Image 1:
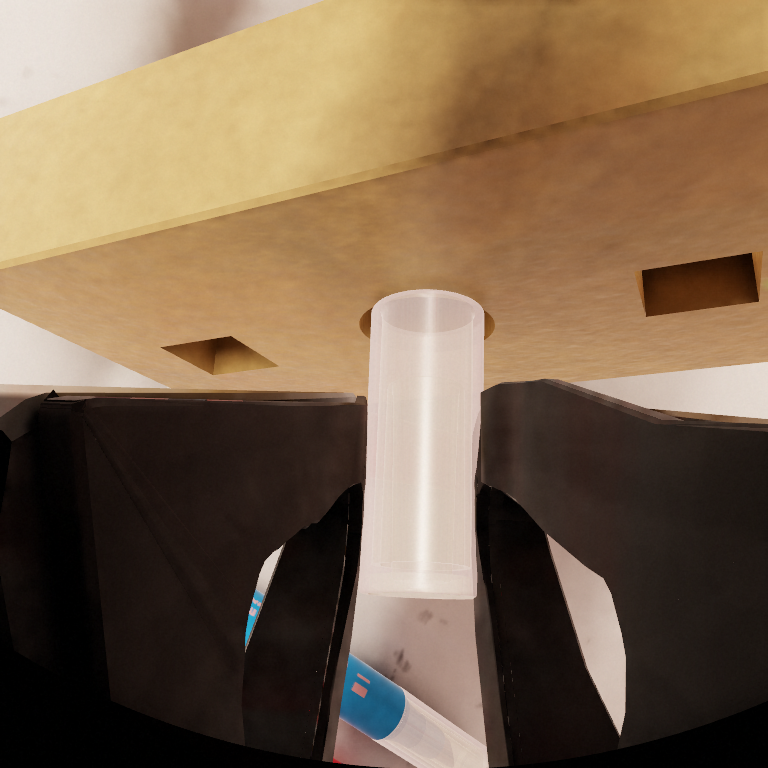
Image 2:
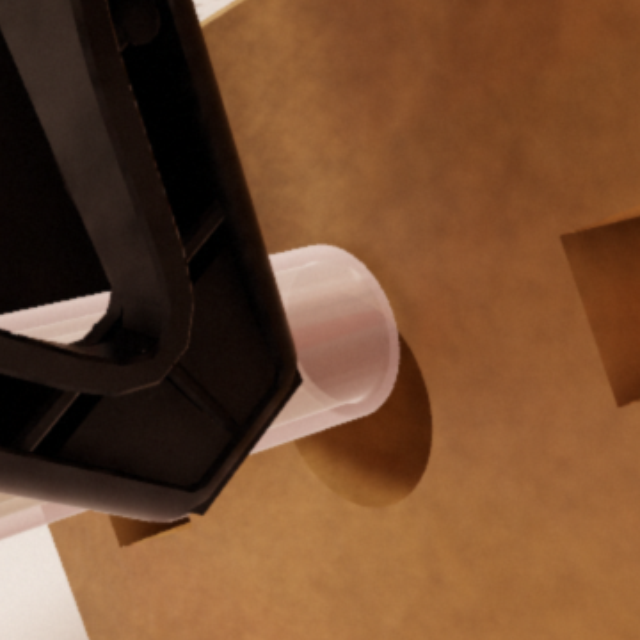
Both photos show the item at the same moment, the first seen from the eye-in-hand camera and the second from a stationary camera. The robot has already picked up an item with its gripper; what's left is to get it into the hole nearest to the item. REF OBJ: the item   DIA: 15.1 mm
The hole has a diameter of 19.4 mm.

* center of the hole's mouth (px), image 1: (426, 327)
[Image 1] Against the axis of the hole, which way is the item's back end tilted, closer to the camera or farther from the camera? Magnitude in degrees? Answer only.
0°
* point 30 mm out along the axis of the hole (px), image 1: (422, 538)
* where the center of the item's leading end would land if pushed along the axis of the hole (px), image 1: (427, 307)
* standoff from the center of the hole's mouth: 0.10 cm
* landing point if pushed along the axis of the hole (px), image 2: (346, 329)
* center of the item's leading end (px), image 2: (337, 331)
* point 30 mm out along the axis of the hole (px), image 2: (19, 511)
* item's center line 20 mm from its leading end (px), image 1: (424, 459)
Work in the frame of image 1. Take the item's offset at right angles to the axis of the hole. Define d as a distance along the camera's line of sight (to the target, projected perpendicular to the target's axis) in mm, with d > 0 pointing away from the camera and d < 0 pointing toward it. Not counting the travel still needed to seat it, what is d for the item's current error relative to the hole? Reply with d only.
-6.5
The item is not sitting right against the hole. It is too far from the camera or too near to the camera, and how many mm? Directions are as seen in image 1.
Too near to the camera, by 6.5 mm.
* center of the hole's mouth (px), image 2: (351, 401)
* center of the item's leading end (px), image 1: (427, 314)
